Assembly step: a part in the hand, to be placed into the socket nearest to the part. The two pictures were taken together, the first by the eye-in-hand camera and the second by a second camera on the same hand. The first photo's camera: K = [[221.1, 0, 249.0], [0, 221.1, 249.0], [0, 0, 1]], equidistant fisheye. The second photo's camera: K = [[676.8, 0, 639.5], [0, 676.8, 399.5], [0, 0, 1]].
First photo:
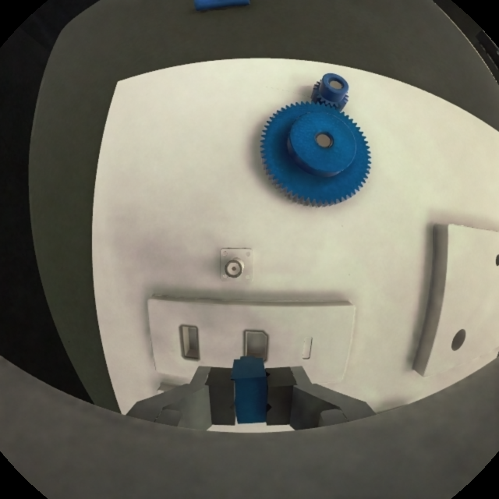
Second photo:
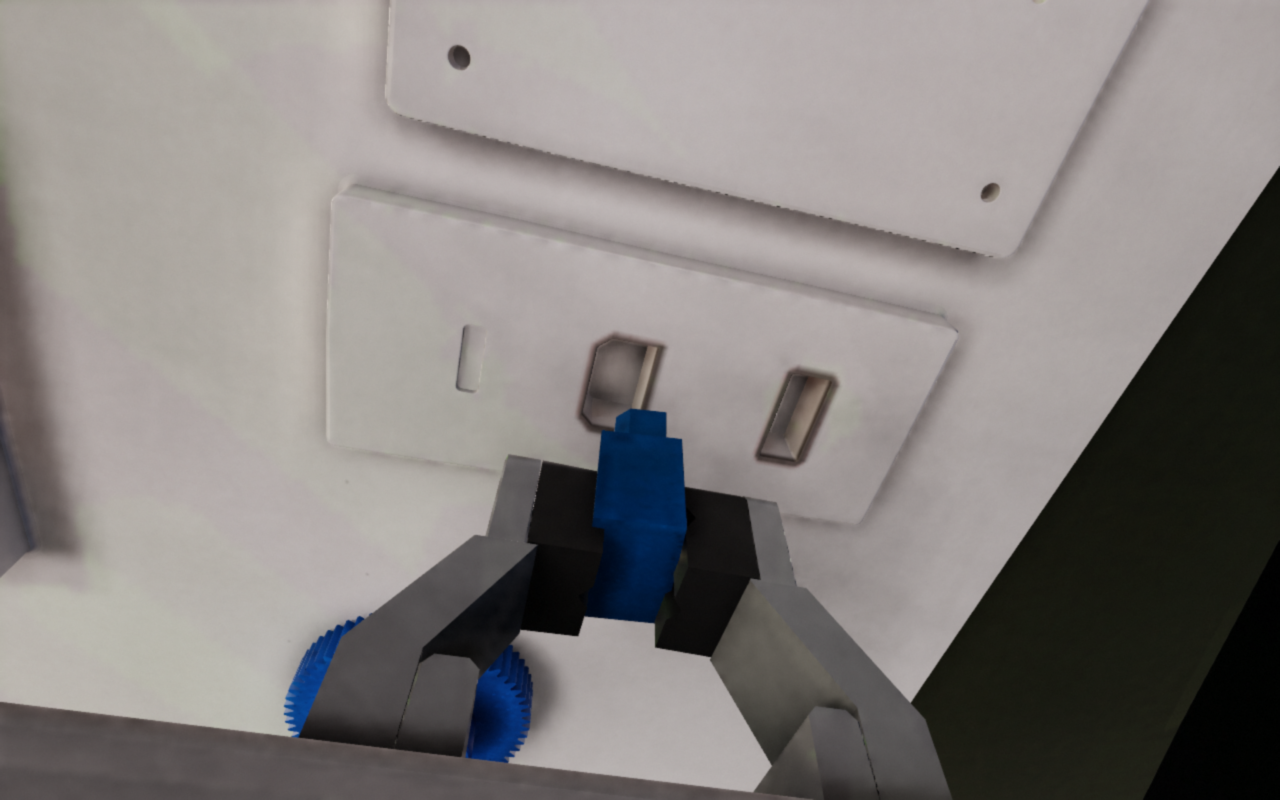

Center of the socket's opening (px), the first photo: (256, 348)
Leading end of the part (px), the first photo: (250, 371)
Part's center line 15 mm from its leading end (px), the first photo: (251, 387)
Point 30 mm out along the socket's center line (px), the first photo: (254, 380)
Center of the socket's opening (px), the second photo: (618, 387)
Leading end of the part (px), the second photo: (635, 448)
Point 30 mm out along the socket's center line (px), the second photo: (625, 481)
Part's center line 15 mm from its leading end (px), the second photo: (632, 515)
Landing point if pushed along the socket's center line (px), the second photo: (628, 384)
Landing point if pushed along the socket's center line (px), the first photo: (252, 349)
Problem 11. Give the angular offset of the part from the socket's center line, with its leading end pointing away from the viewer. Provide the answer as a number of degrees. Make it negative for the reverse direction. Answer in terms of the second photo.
-6
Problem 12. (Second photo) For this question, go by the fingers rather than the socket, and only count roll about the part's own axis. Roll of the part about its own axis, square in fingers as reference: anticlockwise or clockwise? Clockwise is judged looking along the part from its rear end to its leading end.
Anticlockwise
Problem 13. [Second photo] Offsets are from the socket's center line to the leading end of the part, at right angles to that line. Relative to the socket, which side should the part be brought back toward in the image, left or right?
Left
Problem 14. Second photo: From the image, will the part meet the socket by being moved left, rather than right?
Yes
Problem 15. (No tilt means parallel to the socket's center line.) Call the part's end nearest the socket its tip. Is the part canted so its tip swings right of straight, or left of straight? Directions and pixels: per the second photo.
Right
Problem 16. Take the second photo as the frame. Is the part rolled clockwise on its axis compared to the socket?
No
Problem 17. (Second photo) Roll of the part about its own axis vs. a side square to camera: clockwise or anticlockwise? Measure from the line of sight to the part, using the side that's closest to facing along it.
Clockwise
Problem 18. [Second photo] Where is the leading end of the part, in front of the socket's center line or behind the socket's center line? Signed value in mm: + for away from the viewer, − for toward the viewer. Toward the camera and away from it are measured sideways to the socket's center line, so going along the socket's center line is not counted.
-0.4
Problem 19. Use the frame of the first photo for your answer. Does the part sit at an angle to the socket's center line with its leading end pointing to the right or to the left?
Left
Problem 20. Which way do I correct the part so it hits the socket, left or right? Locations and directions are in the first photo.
right
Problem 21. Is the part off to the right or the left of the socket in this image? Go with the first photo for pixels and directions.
The left
